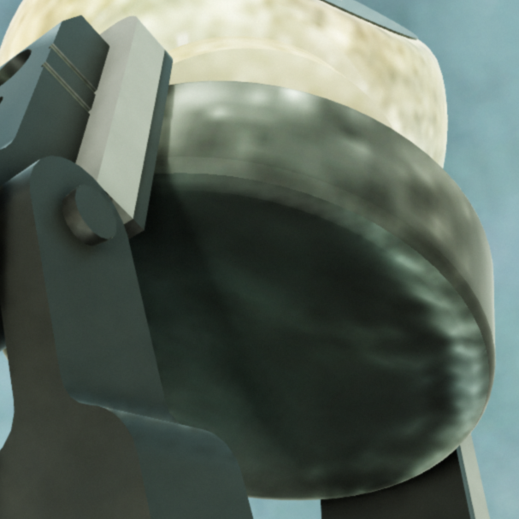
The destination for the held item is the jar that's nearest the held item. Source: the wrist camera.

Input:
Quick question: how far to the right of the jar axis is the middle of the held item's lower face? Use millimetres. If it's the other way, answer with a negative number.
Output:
-0.9
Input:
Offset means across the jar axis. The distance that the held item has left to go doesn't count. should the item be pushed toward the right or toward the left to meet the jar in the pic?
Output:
toward the right
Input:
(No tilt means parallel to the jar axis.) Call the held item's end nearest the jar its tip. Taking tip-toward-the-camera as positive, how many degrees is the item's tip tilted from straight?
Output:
19 degrees
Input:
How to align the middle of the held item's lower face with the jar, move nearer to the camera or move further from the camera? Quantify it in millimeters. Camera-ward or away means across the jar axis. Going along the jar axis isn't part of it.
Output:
nearer, 0.3 mm
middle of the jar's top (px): (243, 219)
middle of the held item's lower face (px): (250, 270)
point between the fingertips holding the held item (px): (254, 252)
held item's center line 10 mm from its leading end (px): (237, 325)
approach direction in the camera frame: [-0.07, -0.32, 0.94]
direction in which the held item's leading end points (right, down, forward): [0.20, -0.65, 0.73]
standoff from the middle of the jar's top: 18.0 mm
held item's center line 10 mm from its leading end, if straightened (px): (258, 302)
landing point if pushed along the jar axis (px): (238, 222)
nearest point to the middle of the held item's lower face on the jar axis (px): (256, 266)
